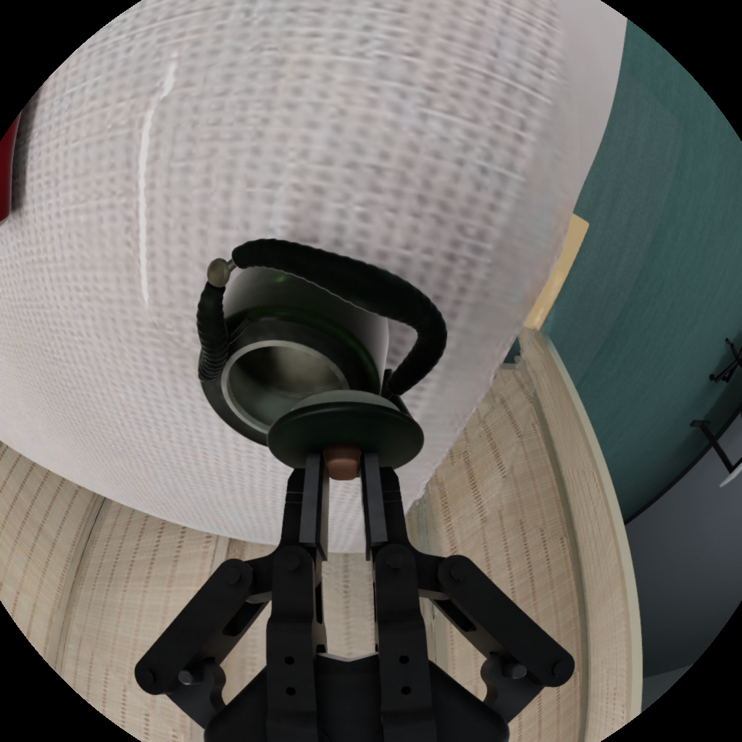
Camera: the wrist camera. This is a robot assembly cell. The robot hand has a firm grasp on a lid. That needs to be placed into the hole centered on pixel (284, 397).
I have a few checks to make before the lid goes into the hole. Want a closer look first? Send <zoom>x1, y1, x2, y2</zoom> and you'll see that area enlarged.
<zoom>170, 220, 510, 560</zoom>
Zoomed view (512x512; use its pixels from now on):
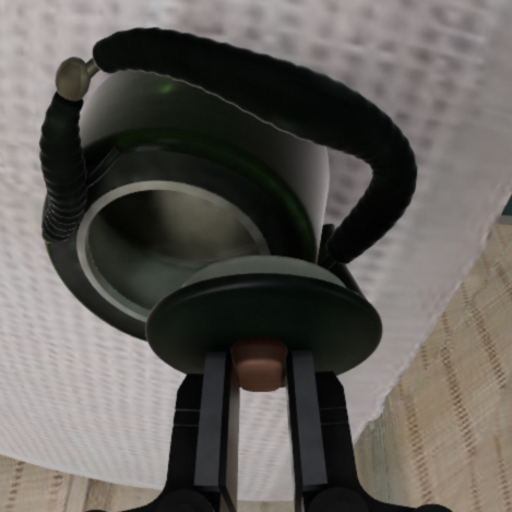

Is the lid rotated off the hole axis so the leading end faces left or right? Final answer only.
Left

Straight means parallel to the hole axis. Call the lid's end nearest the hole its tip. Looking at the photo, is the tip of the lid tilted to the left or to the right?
To the left.

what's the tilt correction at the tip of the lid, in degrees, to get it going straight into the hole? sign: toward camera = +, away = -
-10°

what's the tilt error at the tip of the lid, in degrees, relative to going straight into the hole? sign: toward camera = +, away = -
+10°

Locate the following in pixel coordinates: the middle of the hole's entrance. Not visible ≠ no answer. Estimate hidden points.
(171, 266)

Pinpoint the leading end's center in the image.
(263, 304)

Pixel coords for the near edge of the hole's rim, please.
(176, 191)

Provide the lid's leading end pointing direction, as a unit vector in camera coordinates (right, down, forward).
[-0.05, -0.76, 0.65]

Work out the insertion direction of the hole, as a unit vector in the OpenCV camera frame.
[-0.03, -0.62, 0.78]

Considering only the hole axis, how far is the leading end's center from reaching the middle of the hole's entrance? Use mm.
11.5 mm

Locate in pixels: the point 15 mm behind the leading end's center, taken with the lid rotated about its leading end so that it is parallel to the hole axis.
(262, 348)

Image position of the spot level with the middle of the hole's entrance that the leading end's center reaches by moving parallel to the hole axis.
(264, 275)
